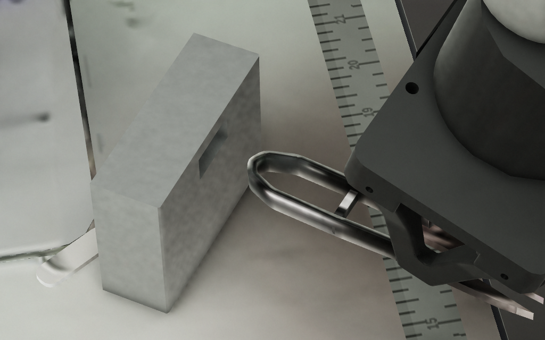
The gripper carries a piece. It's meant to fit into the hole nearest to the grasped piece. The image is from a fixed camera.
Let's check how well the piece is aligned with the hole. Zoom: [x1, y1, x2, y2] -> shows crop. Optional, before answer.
[120, 0, 460, 340]
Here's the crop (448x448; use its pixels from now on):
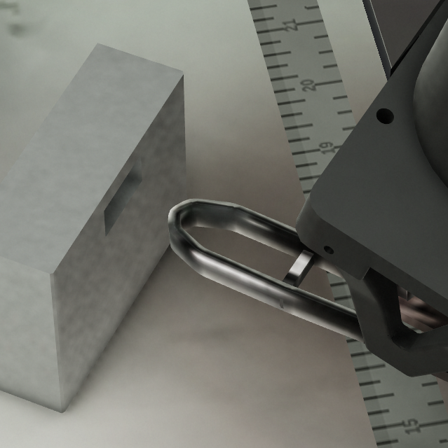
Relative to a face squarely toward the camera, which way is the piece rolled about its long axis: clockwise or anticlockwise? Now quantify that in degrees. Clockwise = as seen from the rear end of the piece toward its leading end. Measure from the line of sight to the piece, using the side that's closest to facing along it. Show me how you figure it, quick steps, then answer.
Across its leading end, its midline runs from (164, 228) to (179, 208)
Square to the camera, that would run from (165, 231) to (177, 205)
So it's rolled about 32° clockwise
Answer: 32 deg clockwise
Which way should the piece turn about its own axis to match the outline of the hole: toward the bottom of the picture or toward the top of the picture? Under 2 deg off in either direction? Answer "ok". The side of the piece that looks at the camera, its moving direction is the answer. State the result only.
Up
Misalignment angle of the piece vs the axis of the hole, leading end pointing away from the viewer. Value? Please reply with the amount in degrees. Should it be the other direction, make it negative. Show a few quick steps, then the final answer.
If it were straight, the piece would be seen about 73° from end-on
It's seen about 69° from end-on
Its rear end leans 73 - 69 = 4° toward the viewer, so its leading end points away from the viewer
Answer: +4
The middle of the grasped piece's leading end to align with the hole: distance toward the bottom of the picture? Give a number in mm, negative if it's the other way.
-1.5
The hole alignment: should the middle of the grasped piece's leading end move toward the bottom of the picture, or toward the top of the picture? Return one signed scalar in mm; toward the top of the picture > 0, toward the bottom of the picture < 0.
+1.5
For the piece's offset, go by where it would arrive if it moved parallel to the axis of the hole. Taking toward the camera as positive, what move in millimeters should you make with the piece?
2.6 mm
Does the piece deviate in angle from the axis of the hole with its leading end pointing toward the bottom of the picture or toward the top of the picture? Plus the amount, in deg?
5 deg up
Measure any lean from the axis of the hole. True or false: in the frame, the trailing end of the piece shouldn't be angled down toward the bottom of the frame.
True
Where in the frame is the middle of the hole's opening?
(123, 195)
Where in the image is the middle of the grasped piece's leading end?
(171, 218)
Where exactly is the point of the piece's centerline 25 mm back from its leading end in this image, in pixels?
(254, 256)
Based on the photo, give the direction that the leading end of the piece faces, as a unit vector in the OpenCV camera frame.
[-0.85, -0.39, 0.36]
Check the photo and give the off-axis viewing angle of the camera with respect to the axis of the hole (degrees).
72
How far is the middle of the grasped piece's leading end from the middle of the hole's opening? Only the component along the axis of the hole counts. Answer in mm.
13.7 mm
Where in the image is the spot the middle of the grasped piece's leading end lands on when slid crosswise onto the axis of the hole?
(170, 212)
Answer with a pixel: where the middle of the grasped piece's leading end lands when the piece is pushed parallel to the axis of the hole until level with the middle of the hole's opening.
(124, 202)
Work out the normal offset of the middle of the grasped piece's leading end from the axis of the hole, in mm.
3.0
